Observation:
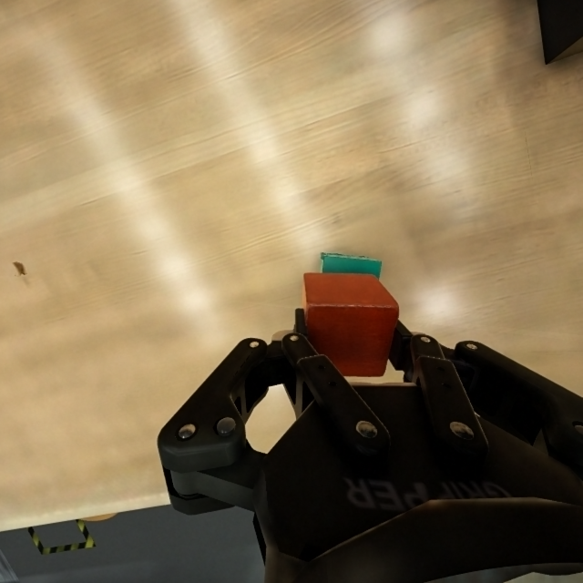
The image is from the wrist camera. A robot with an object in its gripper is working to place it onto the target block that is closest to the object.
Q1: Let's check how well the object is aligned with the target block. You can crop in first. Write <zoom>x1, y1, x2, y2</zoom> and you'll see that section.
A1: <zoom>220, 240, 390, 410</zoom>
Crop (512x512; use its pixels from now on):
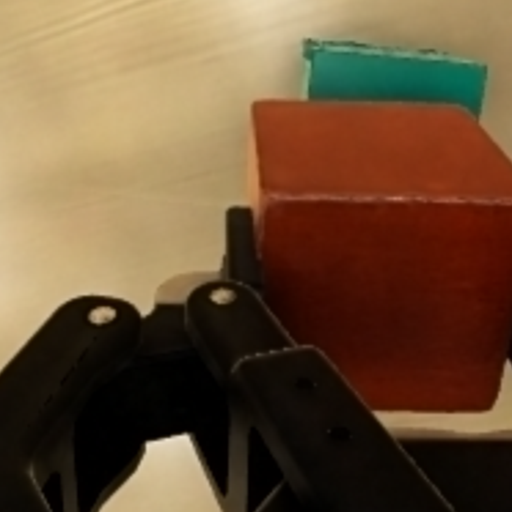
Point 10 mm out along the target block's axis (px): (391, 148)

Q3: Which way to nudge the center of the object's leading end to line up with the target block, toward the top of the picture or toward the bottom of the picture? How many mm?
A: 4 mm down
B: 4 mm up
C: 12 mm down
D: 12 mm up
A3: D
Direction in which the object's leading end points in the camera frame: [0.00, -0.42, 0.91]
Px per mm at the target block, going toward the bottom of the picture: 3.8
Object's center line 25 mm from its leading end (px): (364, 245)

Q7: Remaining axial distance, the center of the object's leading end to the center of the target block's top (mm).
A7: Can't tell exactly from nearly end-on: roughly 2 to 23 mm. A side view would settle it.

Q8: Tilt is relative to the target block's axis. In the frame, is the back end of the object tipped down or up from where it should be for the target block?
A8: down

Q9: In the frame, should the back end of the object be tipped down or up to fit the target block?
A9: up

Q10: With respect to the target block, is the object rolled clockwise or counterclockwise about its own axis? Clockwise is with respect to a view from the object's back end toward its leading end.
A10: Counterclockwise

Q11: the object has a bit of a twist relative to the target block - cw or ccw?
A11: ccw
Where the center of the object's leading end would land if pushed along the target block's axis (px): (343, 185)
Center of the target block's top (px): (385, 141)
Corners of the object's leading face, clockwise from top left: (250, 97), (463, 102), (432, 277), (242, 273)
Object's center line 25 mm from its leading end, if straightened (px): (357, 218)
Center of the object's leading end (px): (346, 192)
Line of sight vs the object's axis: 29 degrees
